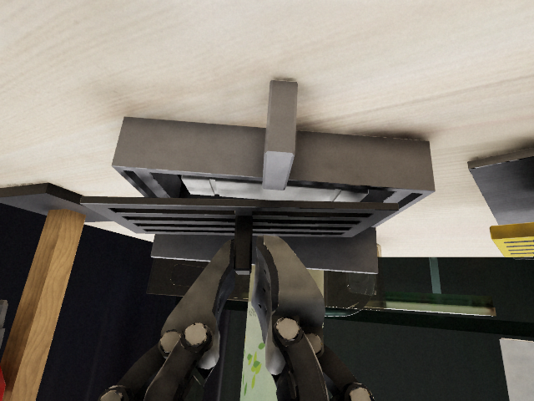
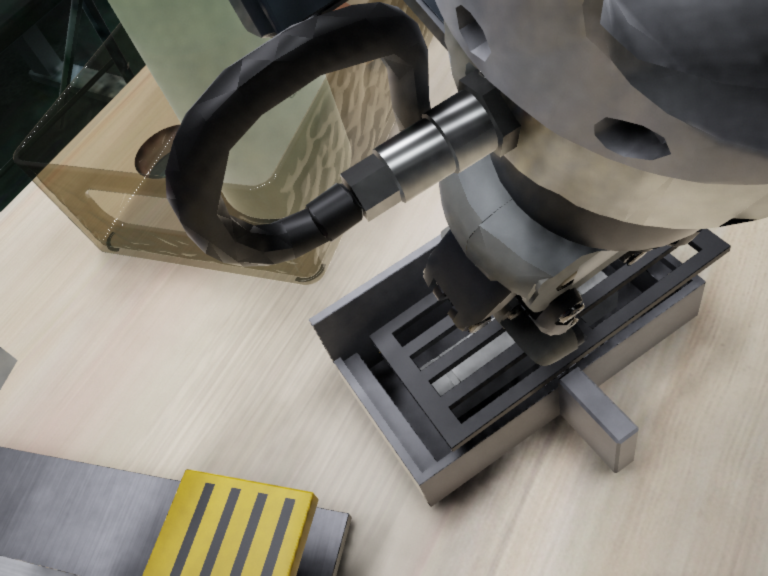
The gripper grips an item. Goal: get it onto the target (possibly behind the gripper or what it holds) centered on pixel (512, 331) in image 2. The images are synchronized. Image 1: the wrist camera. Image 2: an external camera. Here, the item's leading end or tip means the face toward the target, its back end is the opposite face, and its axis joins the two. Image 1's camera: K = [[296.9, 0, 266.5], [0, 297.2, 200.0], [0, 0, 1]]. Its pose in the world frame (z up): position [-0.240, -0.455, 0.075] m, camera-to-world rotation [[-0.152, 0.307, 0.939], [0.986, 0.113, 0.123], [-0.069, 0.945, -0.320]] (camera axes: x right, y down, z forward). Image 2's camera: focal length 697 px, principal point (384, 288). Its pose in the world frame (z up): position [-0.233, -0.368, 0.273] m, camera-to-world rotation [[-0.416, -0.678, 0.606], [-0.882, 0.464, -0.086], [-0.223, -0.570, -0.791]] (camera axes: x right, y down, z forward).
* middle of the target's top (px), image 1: (274, 194)
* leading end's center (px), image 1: (245, 217)
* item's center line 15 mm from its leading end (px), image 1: (244, 246)
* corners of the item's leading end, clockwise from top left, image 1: (80, 195), (398, 202), (351, 231), (136, 228)
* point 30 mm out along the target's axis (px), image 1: (270, 249)
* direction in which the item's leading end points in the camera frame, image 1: [0.01, -0.95, 0.30]
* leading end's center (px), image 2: (542, 297)
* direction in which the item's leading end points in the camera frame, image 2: [0.28, 0.55, 0.79]
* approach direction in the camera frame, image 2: [0.22, 0.57, 0.79]
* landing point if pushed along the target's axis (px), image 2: (544, 317)
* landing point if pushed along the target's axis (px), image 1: (247, 190)
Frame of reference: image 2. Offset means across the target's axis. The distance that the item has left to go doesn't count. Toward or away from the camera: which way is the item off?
Away from the camera
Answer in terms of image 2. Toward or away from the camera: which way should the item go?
Toward the camera
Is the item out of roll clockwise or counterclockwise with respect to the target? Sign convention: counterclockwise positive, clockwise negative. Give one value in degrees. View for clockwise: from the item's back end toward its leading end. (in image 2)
-1
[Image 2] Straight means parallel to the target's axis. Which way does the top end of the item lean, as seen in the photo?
Left
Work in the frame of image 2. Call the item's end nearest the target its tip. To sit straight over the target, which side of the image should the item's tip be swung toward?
Left
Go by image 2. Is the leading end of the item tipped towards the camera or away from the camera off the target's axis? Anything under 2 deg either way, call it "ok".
ok
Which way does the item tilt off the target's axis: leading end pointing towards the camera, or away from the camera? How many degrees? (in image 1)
1 deg towards
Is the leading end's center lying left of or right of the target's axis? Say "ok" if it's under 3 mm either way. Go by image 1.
left
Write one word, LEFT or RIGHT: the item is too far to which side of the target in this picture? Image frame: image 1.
LEFT
